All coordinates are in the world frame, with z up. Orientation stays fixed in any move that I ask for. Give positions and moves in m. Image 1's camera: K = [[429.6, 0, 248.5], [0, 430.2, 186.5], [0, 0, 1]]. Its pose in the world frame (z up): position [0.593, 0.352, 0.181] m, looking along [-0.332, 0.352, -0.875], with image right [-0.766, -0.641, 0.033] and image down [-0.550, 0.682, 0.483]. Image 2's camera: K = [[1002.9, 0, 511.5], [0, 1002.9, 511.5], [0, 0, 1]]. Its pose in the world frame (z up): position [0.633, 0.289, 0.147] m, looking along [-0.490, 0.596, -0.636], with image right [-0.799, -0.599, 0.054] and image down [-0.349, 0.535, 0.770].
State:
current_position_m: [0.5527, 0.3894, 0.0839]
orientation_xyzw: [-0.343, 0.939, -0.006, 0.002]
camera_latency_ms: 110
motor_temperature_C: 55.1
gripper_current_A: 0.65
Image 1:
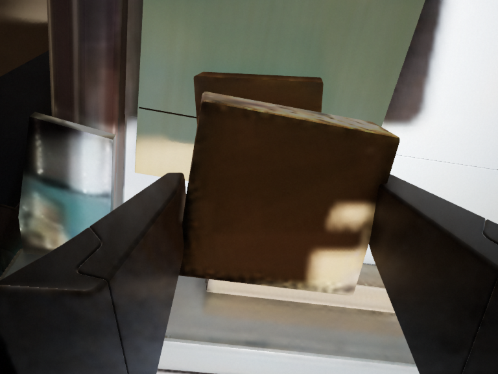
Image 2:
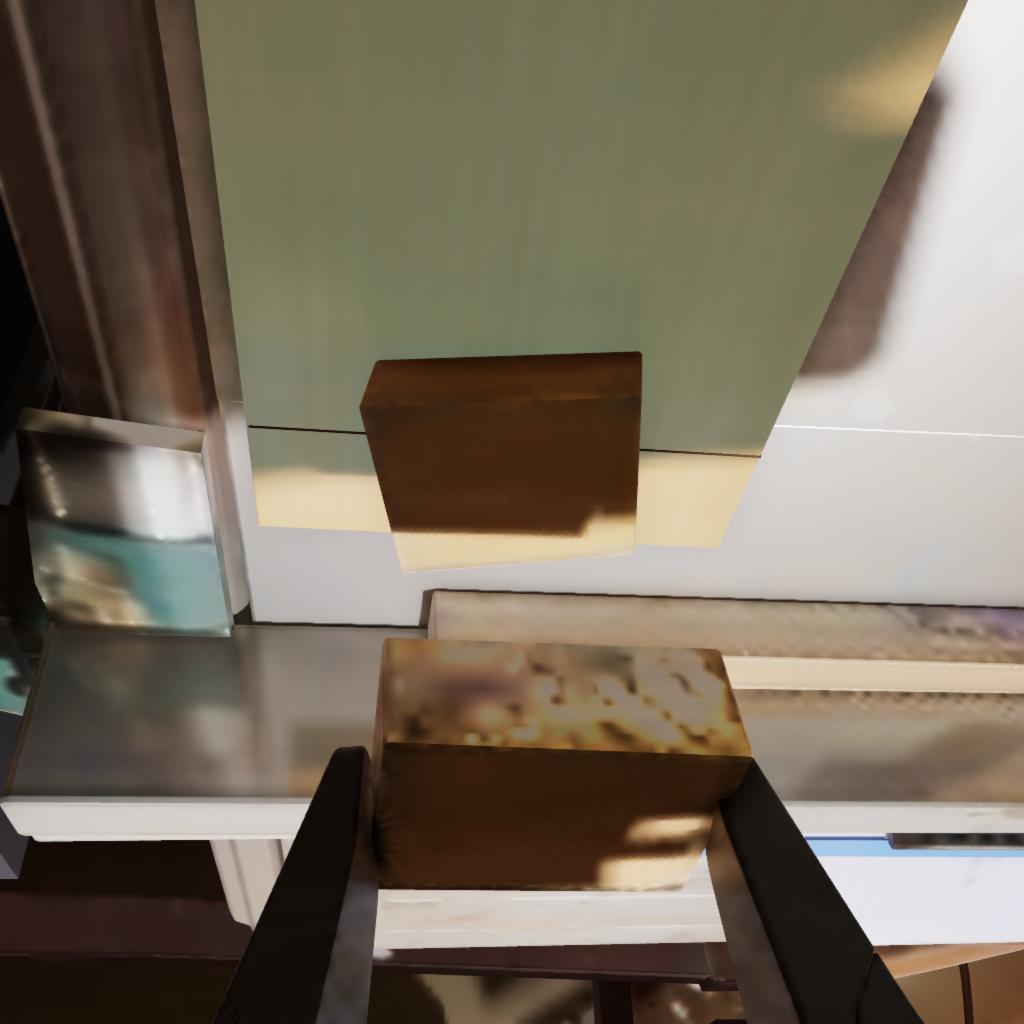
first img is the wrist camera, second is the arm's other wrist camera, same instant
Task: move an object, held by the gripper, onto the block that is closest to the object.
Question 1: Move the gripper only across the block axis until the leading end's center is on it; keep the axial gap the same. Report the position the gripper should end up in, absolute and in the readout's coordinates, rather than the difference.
[0.5496, 0.3949, 0.0839]
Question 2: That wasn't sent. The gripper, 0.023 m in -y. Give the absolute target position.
[0.5527, 0.3664, 0.0839]
